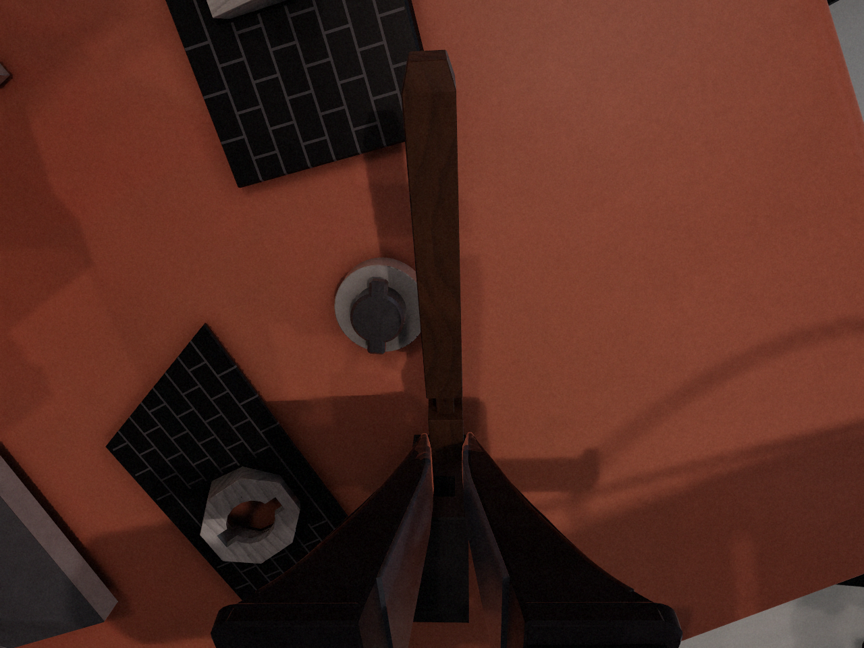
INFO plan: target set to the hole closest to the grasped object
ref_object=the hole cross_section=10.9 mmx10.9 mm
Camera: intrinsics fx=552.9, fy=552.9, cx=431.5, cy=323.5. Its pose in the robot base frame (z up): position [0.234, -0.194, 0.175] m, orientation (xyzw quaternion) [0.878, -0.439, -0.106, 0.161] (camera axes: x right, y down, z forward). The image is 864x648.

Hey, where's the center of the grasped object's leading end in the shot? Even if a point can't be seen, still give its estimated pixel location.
(447, 448)

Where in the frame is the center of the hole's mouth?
(439, 486)

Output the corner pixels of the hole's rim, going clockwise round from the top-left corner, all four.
(424, 476), (454, 476), (454, 496), (422, 496)

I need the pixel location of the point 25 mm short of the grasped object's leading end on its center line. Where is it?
(444, 394)

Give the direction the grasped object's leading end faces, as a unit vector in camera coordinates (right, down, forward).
[0.05, 0.77, 0.64]

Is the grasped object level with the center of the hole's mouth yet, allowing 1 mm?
No

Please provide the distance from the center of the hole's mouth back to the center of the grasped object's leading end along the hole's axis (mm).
21.6

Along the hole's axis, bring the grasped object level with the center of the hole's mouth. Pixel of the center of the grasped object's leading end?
(448, 504)

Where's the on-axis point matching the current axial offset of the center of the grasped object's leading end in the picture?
(437, 432)

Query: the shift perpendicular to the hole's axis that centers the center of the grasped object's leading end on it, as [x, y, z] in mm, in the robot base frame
[-2.1, 2.7, -9.2]

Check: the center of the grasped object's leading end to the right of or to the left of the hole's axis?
Right

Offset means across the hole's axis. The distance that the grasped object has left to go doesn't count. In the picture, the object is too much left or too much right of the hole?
Too much right

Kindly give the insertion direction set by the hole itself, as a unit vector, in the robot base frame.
[-0.79, -0.62, 0.00]

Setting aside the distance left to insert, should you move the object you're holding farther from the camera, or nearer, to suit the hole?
Farther

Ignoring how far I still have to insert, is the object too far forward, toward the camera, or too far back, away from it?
It's too far forward.

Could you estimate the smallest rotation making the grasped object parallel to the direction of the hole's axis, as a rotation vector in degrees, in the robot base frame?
[-11, 14, -1]

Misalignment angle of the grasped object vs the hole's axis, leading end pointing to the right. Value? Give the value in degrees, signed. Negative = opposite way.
+1

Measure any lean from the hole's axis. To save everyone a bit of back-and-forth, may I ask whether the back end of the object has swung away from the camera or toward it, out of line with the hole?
Toward

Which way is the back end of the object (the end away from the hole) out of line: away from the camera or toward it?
Toward it

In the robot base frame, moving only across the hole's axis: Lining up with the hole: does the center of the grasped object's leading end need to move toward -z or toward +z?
-z
